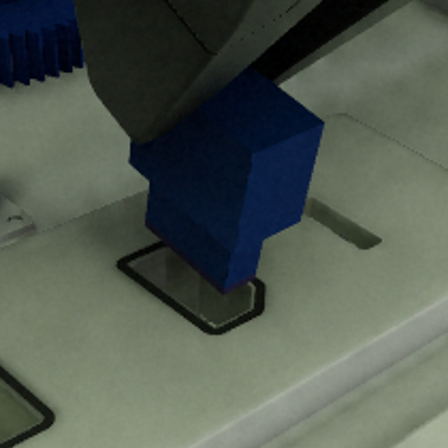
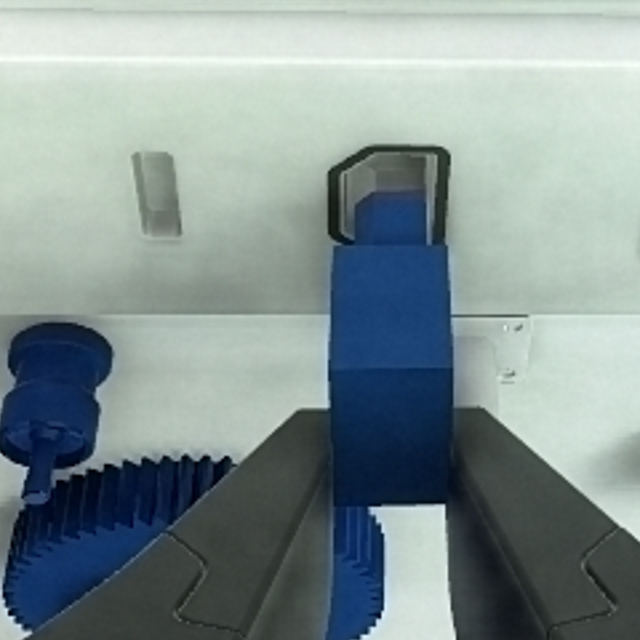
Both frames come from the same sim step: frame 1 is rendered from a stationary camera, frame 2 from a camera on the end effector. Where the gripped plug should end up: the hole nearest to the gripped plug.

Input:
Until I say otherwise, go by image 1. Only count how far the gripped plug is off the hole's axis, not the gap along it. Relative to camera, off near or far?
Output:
Near
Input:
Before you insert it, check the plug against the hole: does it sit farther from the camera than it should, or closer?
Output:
Closer
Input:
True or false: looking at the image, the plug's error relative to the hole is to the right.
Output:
True
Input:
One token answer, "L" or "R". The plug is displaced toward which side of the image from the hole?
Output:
R
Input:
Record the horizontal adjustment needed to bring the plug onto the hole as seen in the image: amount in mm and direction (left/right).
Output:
1 mm left
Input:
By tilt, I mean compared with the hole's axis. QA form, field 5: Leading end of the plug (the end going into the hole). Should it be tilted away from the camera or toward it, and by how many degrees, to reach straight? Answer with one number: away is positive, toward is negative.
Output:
-8°
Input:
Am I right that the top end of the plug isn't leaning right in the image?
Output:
No
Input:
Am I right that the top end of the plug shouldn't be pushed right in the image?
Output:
Yes
